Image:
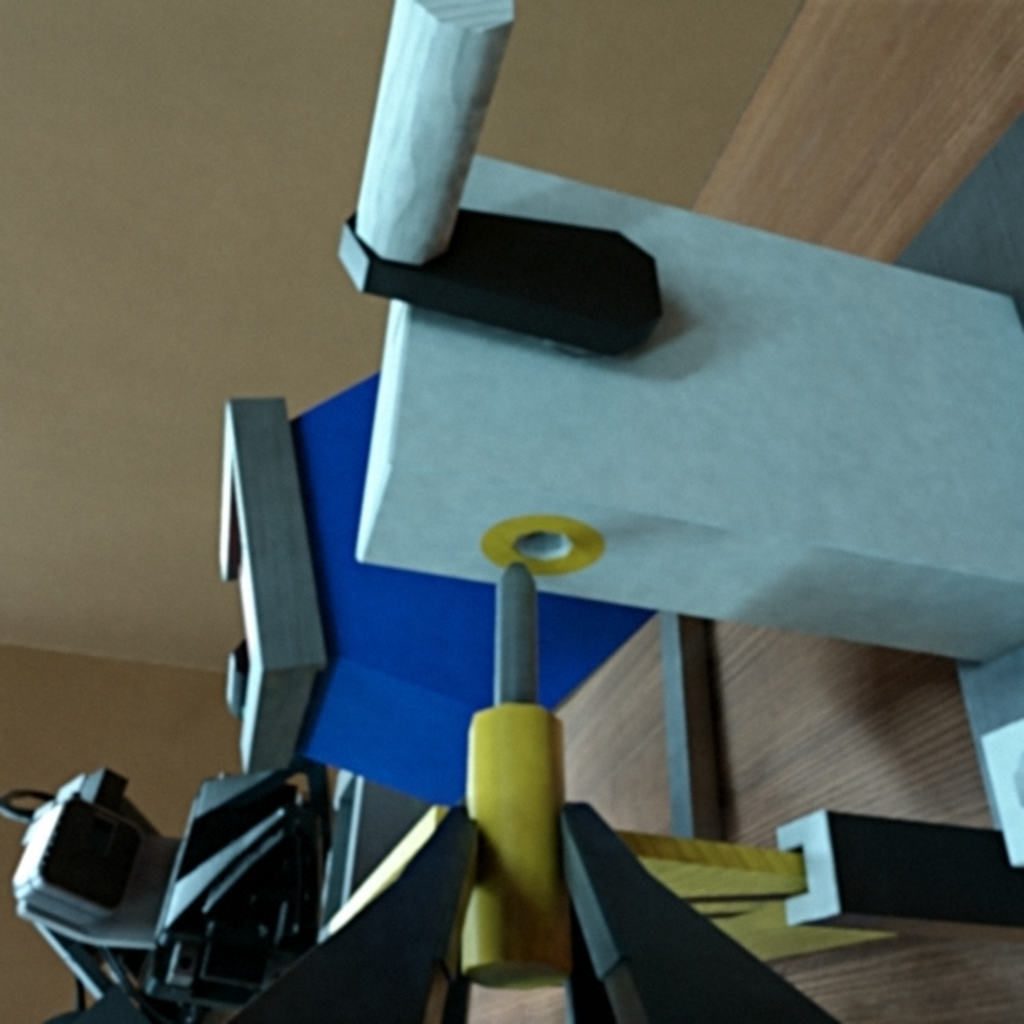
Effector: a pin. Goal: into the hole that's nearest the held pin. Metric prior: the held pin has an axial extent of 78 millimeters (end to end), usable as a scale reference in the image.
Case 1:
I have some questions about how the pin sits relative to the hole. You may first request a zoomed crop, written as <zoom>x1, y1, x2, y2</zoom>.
<zoom>370, 450, 620, 700</zoom>
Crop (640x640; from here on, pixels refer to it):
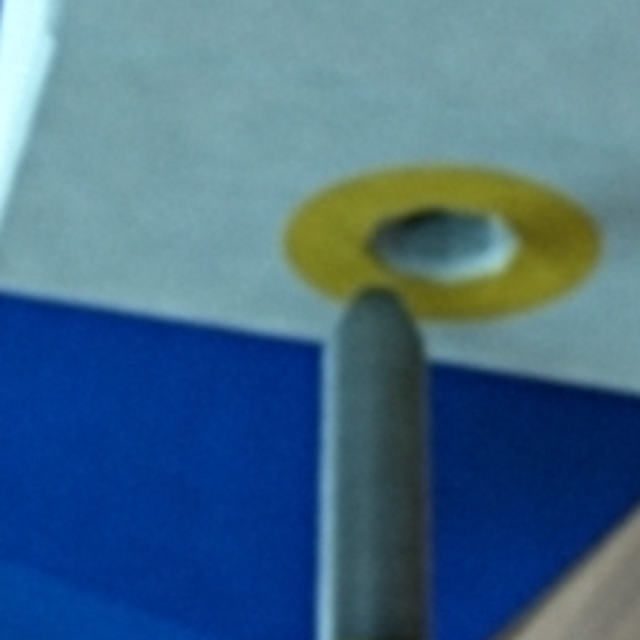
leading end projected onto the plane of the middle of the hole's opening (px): (378, 257)

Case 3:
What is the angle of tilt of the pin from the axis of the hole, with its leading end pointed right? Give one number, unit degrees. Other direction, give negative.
-1
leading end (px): (376, 298)

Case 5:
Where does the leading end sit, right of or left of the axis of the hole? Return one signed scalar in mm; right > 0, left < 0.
-5.2

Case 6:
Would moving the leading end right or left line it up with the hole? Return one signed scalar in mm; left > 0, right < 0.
-5.2
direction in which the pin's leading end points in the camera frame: [0.01, -0.75, 0.66]
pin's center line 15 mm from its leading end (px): (376, 453)

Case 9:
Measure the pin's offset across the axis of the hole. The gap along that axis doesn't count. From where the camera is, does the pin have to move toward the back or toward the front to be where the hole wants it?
front

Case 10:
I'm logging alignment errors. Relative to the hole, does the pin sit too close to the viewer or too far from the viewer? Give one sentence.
It sits too far from the viewer.
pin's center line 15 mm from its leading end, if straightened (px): (371, 468)

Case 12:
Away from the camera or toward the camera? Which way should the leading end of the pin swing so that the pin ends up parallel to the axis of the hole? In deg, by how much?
toward, 9°

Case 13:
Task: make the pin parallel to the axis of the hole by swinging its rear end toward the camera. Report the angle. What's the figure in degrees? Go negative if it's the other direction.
-9
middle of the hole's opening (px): (441, 248)
